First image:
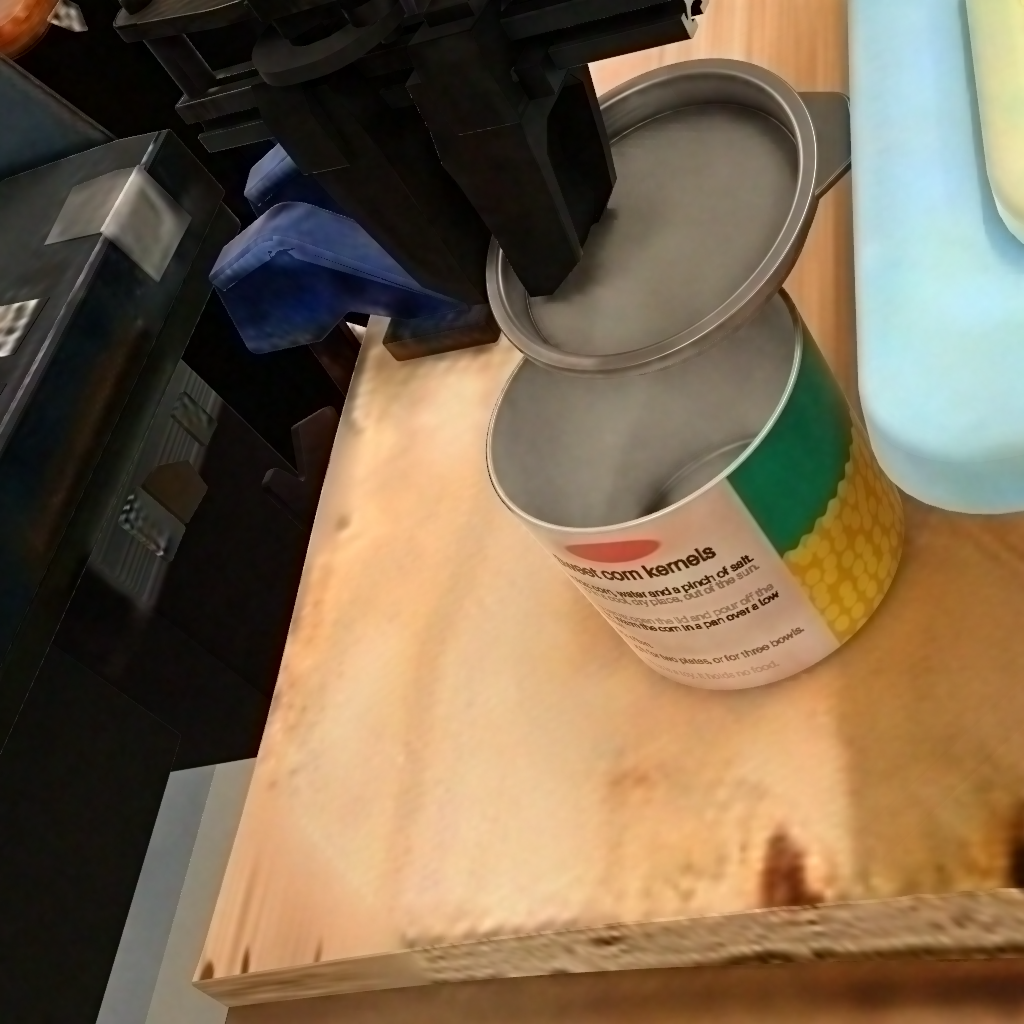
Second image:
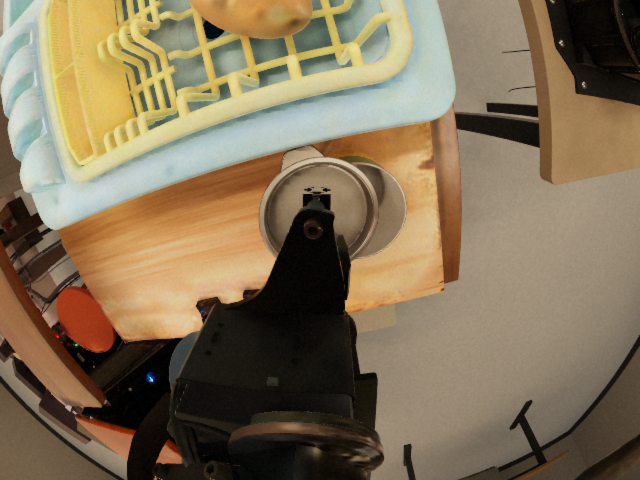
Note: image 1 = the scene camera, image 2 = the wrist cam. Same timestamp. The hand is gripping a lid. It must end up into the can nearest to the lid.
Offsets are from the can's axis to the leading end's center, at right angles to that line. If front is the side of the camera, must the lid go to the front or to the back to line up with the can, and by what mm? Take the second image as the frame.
To the back, 10 mm.
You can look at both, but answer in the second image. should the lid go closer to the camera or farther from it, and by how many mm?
farther from the camera, 10 mm
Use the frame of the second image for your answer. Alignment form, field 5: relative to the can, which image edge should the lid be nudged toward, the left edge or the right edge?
Right edge
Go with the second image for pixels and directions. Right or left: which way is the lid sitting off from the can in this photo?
left
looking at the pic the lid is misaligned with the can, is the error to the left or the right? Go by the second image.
to the left
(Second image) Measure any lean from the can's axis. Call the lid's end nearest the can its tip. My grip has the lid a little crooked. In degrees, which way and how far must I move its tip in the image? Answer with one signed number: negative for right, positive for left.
-10°
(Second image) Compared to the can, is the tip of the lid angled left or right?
Left.
